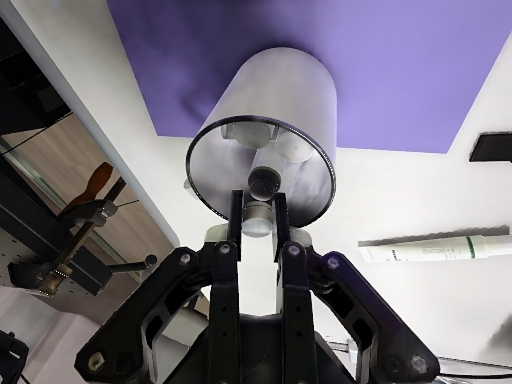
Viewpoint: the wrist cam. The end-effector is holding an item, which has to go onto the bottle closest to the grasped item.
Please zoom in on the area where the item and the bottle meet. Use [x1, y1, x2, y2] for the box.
[200, 150, 300, 250]
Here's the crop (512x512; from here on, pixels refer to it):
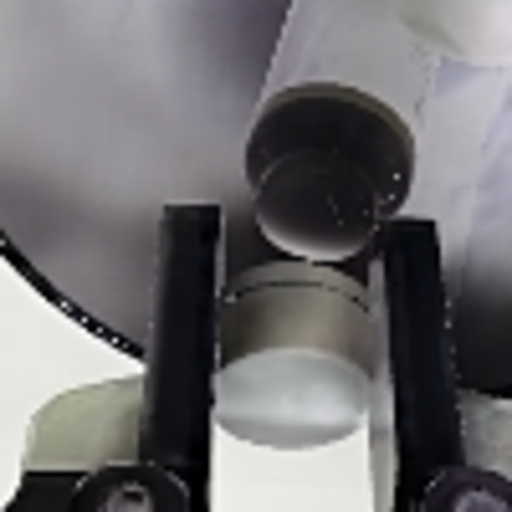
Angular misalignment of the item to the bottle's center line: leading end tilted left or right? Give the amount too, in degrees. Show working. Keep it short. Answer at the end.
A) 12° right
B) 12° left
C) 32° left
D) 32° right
Leading end at (291,316)
10 mm back along its center line: (291,379)
If it were straight, that would be at (274,377)
The difference has a component of 17.4 px right
At about 8.2 px/mm, that's 17.4 / 8.2 = 2.1 mm
Its back end leans asin(2.1 / 10) = 12° that way, so its leading end points left
Answer: B
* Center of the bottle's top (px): (313,218)
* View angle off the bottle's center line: 46°
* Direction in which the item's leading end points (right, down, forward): [0.00, -0.73, 0.69]
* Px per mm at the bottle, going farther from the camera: 5.1
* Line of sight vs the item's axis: 51°
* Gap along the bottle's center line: 16.1 mm
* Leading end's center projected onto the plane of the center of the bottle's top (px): (315,227)
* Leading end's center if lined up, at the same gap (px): (288,307)
